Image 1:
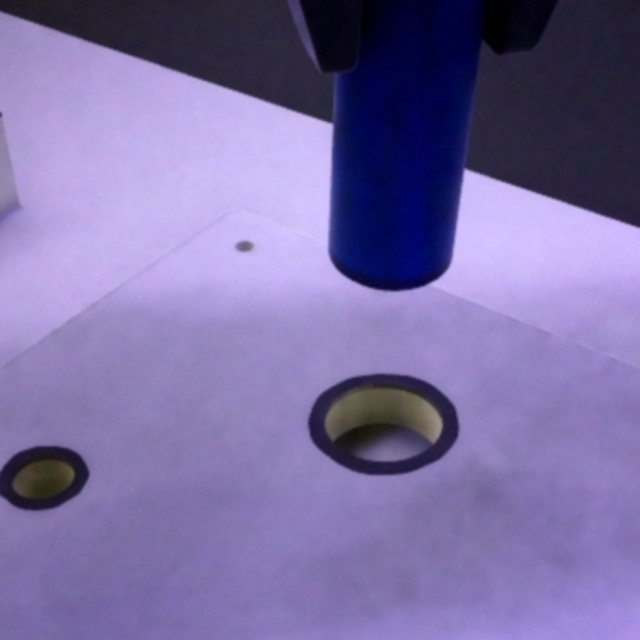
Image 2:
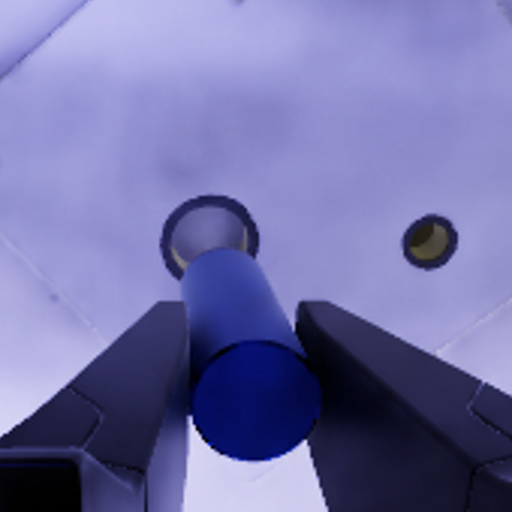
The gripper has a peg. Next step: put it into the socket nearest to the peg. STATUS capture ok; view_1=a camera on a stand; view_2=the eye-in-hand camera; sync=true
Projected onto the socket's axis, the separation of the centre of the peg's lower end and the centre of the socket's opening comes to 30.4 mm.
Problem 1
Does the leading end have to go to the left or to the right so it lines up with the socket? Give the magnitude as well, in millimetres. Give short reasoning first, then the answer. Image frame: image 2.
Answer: Leading end at (223, 289), socket at (209, 243)
Gap along the axis ≈ 30.4 mm
Pushed straight in, it lands at (210, 236)
Its miss has a component of 2.2 px to the right
Scale that way ≈ 4.55 px/mm
Offset = 2.2 / 4.55 = 0.5 mm
Answer: 0.5 mm left
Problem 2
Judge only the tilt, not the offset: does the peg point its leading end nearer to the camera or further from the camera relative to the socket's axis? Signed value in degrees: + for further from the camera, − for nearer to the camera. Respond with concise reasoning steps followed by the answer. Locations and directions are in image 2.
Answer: If it were straight, the peg would be seen about 23° from end-on
It's seen about 17° from end-on
Its tail end leans 23 - 17 = 6° nearer to the camera, so its leading end points further from the camera
Answer: 6
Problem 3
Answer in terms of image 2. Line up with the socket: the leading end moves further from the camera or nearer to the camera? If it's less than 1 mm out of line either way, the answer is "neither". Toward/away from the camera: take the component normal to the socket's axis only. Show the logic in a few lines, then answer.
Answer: Image 2: leading end at (223, 289), socket at (209, 243)
Image 1: leading end at (390, 252), socket at (383, 421)
Let g be the gap along the axis, d the offset away from image 2's camera, and s the offset to the right in image 2
s ≈ 0.5 mm
In image 2 it looks 8.7 mm out along the axis: 0.33 g + 0.94 d = 8.7
In image 1 it looks 21.7 mm out along the axis: 0.75 g + 0.57 d - 0.33 s = 21.7
Solving: g = 30.2 mm, d = -1.3 mm
Answer: further
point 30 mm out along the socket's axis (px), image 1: (387, 248)
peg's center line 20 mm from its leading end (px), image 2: (233, 324)
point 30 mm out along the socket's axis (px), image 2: (222, 296)
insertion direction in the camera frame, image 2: [-0.04, -0.33, 0.94]
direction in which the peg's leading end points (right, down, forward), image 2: [-0.03, -0.22, 0.97]
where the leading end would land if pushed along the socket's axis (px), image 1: (385, 428)
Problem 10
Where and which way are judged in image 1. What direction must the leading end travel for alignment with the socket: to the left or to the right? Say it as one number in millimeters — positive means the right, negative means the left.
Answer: -0.4
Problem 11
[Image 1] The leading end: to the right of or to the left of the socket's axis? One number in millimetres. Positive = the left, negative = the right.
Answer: -0.4
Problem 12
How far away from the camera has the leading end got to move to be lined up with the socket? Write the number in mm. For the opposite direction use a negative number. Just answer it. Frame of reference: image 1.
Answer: 1.6
